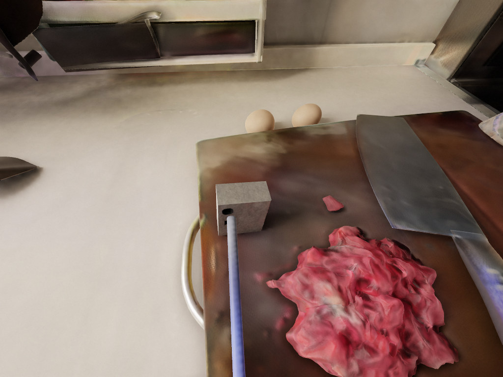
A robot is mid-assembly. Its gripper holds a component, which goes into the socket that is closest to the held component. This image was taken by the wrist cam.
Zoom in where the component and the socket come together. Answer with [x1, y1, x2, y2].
[190, 170, 290, 270]
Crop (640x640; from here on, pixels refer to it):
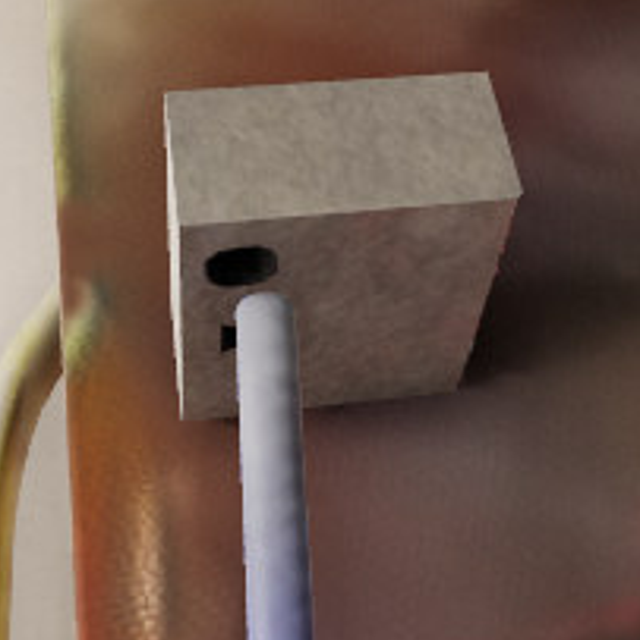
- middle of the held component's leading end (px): (265, 301)
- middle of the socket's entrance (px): (241, 267)
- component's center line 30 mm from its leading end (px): (278, 561)
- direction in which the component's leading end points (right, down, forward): [-0.10, -0.85, 0.51]
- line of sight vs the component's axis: 67°
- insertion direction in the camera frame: [-0.18, -0.78, 0.60]
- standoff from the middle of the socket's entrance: 6.3 mm
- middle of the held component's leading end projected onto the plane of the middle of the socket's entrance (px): (259, 257)
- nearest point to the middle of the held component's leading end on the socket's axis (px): (246, 311)

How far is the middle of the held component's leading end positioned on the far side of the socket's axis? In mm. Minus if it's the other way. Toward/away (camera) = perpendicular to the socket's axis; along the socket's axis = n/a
-1.7

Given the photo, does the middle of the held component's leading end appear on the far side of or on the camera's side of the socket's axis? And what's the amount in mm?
camera's side, 1.7 mm

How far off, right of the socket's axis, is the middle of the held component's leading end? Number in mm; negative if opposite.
2.3

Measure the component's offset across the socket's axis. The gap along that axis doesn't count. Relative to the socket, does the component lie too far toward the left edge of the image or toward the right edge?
It lies too far toward the right edge.

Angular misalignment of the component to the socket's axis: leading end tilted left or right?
right

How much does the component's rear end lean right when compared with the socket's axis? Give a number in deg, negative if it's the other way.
-5

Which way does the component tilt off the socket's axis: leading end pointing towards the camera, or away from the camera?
towards
